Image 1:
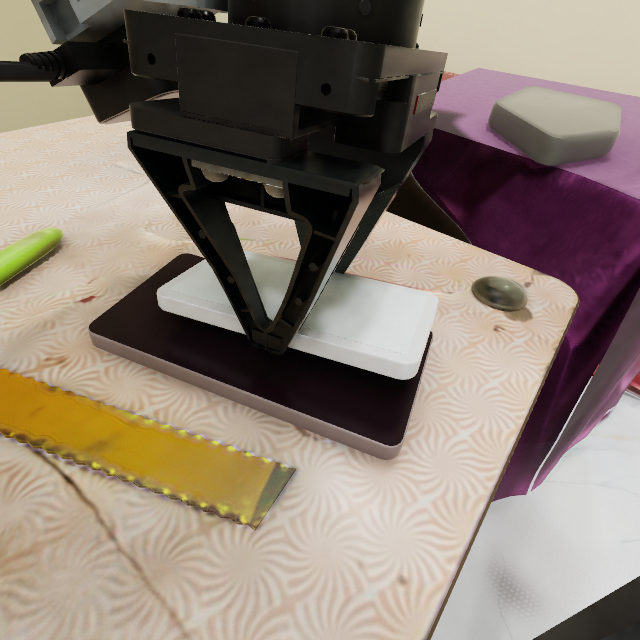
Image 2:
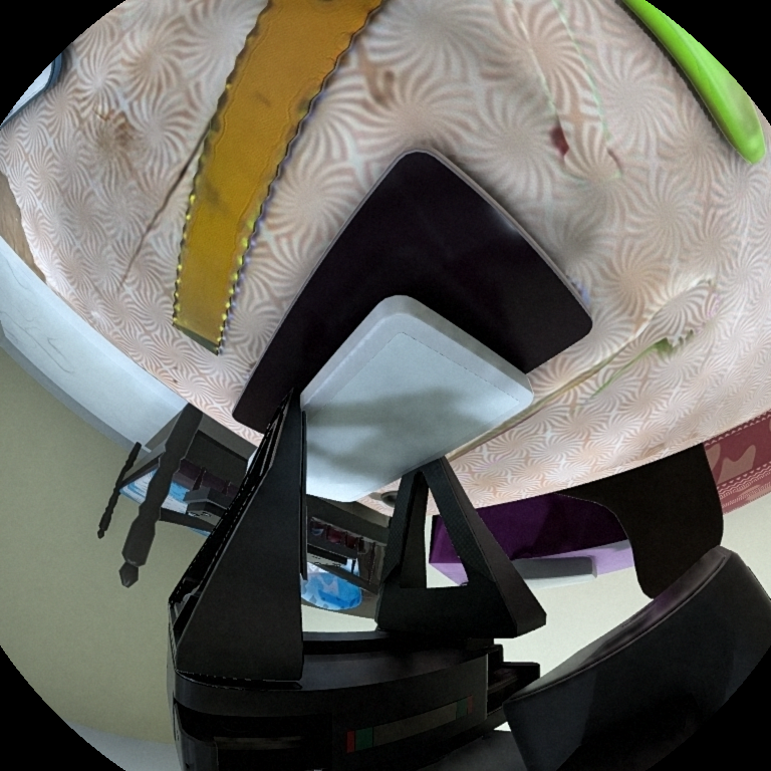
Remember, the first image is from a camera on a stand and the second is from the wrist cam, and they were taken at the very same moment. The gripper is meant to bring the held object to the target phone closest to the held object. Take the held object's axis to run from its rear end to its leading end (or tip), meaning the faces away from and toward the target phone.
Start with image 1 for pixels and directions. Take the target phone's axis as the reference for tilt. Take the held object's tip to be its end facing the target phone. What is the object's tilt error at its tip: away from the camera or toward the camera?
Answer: The tip is off by 9° toward the camera.
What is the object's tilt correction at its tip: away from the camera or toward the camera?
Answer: The tip needs 9° away from the camera.
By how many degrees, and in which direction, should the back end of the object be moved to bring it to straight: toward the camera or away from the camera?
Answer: 9°, toward the camera
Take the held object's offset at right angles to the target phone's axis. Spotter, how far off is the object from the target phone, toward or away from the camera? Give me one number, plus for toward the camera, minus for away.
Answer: -3 mm
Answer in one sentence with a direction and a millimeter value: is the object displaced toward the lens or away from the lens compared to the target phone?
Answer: It is displaced 3 mm away from the lens.
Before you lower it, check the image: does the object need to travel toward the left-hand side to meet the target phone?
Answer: Yes
